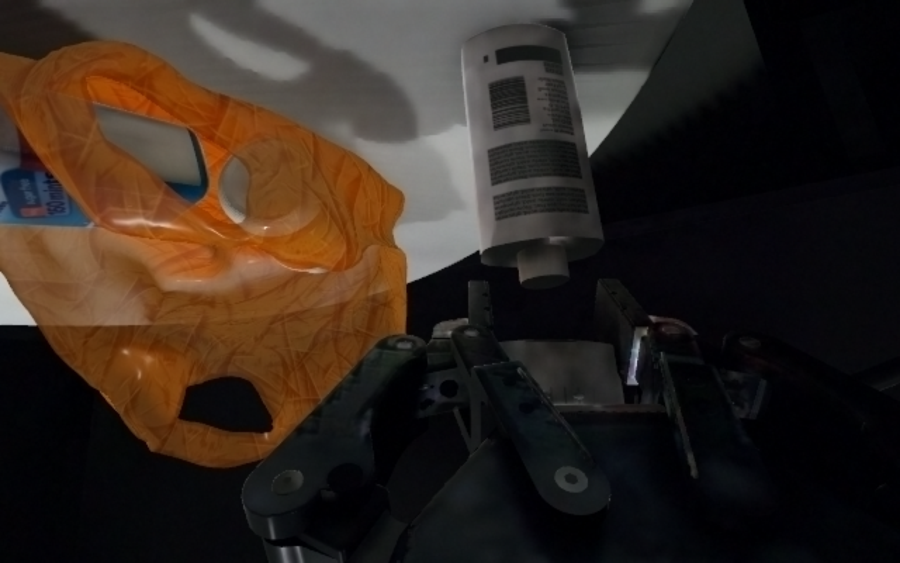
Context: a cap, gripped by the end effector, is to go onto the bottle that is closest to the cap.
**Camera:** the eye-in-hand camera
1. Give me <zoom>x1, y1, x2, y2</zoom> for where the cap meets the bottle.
<zoom>460, 220, 690, 450</zoom>
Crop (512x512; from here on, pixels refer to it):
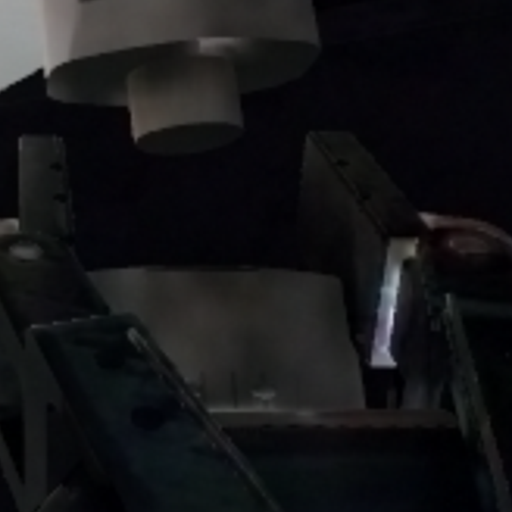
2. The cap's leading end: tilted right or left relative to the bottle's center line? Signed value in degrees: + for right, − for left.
3
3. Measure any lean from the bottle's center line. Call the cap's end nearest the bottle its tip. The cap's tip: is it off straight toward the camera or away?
Away, by 9°.
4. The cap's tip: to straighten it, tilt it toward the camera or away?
Toward, by 9°.
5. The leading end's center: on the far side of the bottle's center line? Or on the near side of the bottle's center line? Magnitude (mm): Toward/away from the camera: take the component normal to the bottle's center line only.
Far side, 0.1 mm
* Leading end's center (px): (193, 292)
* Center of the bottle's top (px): (189, 139)
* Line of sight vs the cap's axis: 74 degrees
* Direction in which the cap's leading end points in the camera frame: [0.02, -0.91, 0.42]
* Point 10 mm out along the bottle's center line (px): (197, 197)
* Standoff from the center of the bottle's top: 25.3 mm
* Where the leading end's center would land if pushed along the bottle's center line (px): (173, 141)
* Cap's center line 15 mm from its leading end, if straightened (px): (206, 389)
